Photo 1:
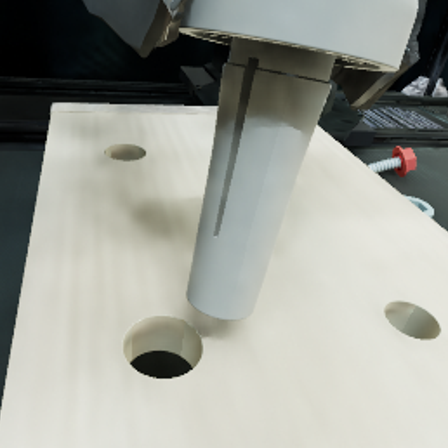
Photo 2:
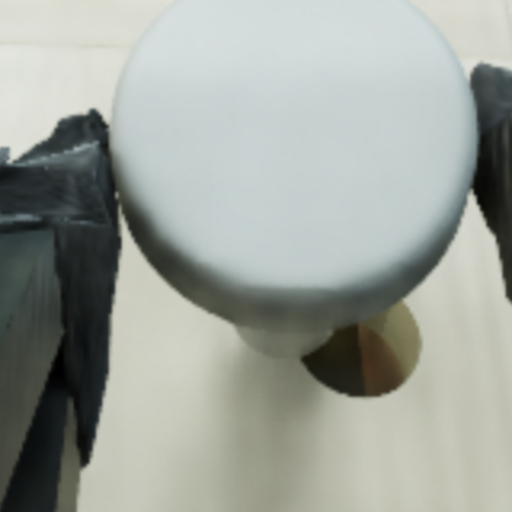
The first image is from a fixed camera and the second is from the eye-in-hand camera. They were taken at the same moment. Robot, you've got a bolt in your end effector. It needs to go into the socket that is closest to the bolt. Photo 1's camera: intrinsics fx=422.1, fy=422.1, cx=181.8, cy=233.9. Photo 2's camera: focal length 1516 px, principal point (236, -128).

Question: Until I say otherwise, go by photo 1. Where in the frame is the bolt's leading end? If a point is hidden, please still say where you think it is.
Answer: (220, 301)

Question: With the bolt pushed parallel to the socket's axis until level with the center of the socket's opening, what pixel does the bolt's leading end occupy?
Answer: (213, 336)

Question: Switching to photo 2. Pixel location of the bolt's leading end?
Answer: (284, 302)

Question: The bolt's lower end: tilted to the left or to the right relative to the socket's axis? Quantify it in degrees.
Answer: Right, 3 degrees

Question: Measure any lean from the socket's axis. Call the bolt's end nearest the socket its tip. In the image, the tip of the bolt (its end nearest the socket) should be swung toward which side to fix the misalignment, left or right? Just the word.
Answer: left

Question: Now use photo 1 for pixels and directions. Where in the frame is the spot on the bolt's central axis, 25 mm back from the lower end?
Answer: (250, 179)

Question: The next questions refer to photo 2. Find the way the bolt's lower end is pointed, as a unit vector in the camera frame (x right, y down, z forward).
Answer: [0.01, 0.54, 0.84]

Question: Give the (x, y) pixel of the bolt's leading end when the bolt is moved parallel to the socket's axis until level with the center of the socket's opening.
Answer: (273, 341)

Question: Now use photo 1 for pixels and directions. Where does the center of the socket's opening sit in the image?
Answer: (163, 344)

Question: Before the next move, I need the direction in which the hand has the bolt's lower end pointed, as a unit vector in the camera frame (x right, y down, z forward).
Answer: [-0.18, 0.91, 0.38]

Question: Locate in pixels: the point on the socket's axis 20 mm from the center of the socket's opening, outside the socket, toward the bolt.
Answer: (169, 268)

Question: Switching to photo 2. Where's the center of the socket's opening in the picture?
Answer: (357, 335)

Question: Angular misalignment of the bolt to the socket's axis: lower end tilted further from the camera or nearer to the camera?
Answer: Further

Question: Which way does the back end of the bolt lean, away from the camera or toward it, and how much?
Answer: Toward the camera, 13 degrees.

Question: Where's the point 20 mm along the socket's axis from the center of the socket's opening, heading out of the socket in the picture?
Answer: (386, 256)

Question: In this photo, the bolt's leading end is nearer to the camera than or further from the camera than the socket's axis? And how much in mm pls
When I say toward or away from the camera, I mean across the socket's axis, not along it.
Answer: Nearer, 4.8 mm

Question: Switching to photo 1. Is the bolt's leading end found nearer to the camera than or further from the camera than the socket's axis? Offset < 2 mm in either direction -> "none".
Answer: Further

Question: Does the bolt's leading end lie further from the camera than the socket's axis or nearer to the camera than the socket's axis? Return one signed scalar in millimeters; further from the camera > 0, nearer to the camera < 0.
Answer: 4.2

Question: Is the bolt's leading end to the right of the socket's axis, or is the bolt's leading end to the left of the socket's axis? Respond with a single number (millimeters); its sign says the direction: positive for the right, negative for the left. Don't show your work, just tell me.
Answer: 10.1

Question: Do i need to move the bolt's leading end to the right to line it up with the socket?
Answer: No
